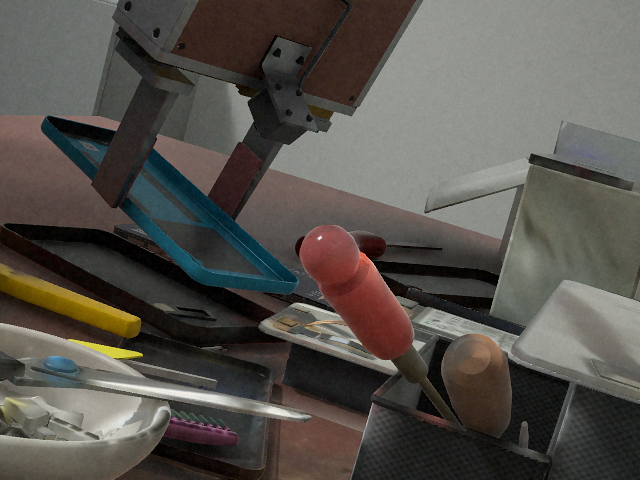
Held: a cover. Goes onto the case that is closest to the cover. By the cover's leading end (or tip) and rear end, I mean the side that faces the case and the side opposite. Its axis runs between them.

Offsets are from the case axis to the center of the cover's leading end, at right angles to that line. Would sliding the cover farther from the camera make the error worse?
Yes

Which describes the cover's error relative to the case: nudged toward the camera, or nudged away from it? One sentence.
It's nudged away from the camera.

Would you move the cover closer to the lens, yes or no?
Yes

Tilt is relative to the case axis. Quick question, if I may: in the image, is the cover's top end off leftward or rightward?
It is off 12.2° rightward.

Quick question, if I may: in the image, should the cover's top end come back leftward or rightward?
It should come back 12.2° leftward.

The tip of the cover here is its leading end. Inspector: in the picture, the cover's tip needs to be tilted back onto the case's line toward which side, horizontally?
Right

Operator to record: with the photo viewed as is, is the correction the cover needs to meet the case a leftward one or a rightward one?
Leftward

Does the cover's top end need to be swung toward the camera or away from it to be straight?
The top end needs to be swung away from the camera.

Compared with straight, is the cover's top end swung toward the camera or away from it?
The top end is swung toward the camera.
